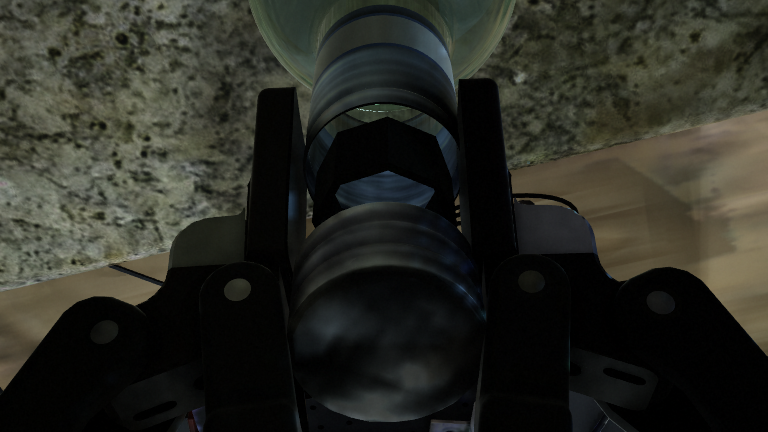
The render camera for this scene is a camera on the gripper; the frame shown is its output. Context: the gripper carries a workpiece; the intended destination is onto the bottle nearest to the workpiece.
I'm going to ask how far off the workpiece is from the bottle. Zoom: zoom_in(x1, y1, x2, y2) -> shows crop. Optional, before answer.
zoom_in(230, 82, 580, 432)
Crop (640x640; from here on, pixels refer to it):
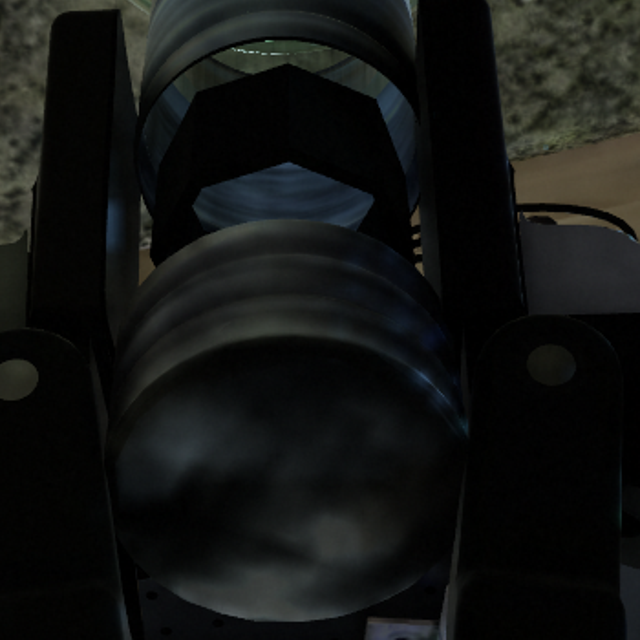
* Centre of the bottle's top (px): (282, 260)
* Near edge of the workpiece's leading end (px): (283, 213)
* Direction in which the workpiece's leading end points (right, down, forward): [-0.02, -0.55, 0.83]
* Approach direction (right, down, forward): [0.00, -0.59, 0.81]
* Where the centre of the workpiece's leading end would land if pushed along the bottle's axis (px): (283, 287)
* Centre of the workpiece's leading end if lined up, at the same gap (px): (283, 328)
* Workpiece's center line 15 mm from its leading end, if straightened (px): (285, 474)
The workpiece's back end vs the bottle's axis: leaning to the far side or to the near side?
Near side
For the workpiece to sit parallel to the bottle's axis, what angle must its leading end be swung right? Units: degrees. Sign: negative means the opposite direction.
1
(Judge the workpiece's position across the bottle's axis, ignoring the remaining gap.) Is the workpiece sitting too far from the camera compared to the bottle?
Yes
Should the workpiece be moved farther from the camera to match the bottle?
No
